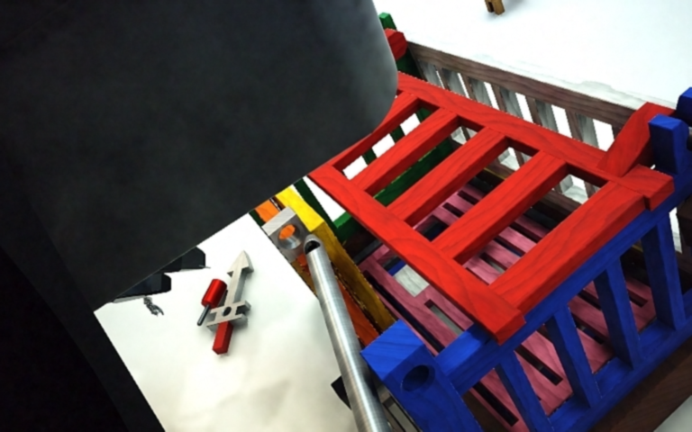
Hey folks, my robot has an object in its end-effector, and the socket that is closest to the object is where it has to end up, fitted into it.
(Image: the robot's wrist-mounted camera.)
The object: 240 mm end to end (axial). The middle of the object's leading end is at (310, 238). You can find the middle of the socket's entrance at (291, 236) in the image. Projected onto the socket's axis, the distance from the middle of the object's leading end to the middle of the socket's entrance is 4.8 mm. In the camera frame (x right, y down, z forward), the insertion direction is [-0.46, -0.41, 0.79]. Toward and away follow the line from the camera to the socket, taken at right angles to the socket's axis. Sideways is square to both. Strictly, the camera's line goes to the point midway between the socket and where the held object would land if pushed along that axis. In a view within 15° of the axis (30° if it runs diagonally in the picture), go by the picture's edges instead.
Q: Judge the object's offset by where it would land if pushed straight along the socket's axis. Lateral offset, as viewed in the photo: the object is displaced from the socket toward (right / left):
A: Right
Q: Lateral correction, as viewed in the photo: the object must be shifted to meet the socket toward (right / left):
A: Left
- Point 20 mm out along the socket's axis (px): (312, 260)
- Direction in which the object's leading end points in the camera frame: [-0.23, -0.50, 0.83]
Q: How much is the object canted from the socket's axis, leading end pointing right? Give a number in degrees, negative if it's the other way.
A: 14
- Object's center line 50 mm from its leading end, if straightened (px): (374, 307)
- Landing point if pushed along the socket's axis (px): (306, 233)
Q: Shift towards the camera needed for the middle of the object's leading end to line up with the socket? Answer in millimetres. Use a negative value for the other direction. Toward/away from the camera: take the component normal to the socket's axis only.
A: 3.9
